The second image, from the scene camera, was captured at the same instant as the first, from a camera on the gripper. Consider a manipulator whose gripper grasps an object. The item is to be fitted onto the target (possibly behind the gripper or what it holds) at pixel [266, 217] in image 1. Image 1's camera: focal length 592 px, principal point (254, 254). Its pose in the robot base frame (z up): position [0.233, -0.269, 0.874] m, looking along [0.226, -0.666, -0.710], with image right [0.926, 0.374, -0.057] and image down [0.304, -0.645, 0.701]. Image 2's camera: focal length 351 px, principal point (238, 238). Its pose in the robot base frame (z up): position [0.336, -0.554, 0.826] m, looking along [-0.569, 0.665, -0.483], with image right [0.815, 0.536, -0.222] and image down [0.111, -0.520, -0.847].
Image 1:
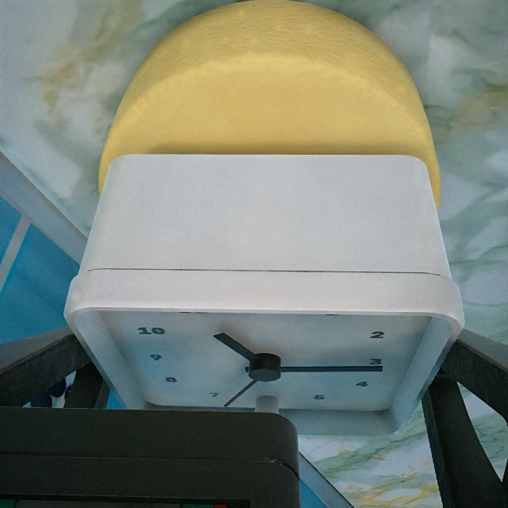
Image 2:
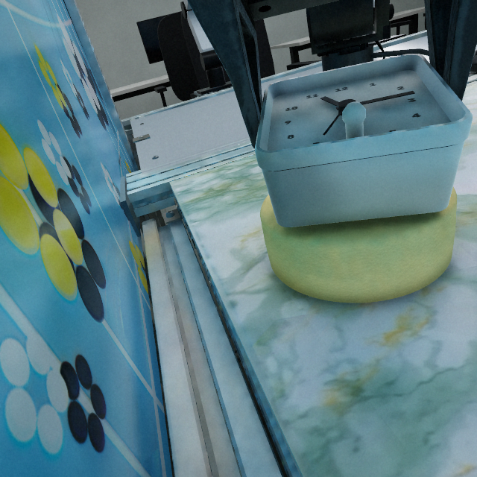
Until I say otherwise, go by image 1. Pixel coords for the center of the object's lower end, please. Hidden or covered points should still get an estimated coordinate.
(268, 243)
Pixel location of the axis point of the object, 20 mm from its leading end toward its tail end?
(266, 304)
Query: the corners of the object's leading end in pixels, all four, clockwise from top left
(104, 149), (432, 150), (383, 308), (159, 305)
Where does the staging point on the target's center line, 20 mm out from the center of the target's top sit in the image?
(263, 264)
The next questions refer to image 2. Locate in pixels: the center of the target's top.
(349, 193)
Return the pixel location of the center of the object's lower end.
(349, 175)
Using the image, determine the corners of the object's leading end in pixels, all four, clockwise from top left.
(281, 150), (410, 130), (452, 212), (276, 230)
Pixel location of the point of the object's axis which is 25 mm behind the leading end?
(348, 133)
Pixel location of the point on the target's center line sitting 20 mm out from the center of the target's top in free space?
(346, 158)
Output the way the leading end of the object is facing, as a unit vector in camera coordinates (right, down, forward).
[0.24, 0.72, 0.65]
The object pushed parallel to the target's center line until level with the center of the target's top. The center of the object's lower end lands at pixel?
(351, 193)
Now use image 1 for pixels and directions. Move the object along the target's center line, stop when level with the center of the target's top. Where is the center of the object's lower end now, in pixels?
(269, 219)
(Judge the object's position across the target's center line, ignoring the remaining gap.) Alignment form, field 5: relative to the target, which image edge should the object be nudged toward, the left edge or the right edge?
Left edge
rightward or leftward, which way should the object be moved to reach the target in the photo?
leftward
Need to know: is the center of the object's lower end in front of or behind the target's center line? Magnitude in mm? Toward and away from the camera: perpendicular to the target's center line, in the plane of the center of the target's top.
0.8 mm behind
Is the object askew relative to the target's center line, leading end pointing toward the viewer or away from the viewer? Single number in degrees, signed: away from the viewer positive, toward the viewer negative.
-12
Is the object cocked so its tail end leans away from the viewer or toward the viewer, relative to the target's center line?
away
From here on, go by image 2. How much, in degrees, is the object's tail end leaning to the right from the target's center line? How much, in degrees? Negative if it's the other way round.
1
